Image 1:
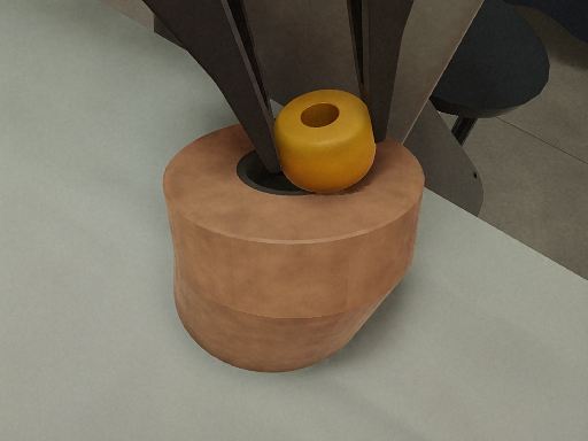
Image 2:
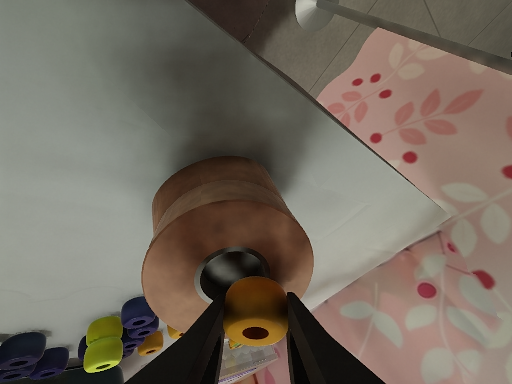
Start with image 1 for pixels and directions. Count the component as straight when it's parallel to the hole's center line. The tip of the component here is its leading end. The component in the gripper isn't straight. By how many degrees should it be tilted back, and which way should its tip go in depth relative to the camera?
14°, tip toward the camera

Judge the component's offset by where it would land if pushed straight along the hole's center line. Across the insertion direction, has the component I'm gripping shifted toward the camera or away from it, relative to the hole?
It has shifted toward the camera.

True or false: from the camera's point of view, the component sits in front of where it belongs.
True

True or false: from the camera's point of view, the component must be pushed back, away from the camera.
True

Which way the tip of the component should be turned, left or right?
It should be turned to the left.

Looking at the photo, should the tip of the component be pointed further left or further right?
It should be pointed further left.

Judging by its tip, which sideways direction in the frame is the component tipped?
Right

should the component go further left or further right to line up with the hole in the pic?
further left

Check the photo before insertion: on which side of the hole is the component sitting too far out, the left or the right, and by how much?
The right, 10.8 mm

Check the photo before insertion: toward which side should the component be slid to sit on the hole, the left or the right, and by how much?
The left, 10.8 mm
